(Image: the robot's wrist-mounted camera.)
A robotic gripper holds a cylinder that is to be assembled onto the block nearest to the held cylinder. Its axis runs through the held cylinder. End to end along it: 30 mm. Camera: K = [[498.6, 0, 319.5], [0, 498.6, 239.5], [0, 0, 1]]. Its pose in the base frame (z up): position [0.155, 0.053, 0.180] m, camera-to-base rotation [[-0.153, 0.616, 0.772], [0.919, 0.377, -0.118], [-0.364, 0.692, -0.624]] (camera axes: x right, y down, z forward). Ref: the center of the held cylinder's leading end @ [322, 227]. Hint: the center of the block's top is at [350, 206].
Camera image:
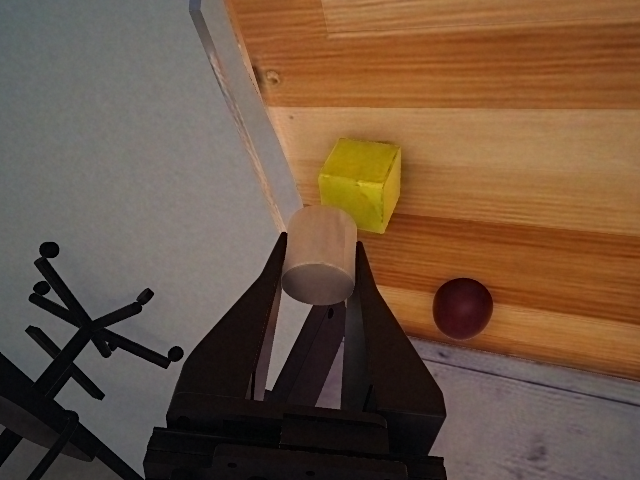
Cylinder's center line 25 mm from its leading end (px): [318, 275]
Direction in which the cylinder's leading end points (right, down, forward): [0.07, -0.76, 0.64]
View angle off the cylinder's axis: 49°
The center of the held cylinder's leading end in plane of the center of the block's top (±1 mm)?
No
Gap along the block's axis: 16.4 mm
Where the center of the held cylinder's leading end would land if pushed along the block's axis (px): [335, 202]
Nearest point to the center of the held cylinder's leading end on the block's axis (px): [337, 232]
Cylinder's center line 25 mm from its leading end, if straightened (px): [299, 270]
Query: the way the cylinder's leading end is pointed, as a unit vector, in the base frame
[0.01, -0.30, -0.95]
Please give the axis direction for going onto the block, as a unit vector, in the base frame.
[0.00, 0.00, -1.00]
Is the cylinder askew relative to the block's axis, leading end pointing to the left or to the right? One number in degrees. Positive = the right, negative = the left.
-17
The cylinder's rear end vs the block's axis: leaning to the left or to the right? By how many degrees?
Right, 17°
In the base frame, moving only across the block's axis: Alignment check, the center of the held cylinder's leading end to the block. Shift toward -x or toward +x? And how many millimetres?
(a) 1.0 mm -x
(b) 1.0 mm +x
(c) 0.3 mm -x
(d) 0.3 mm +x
a
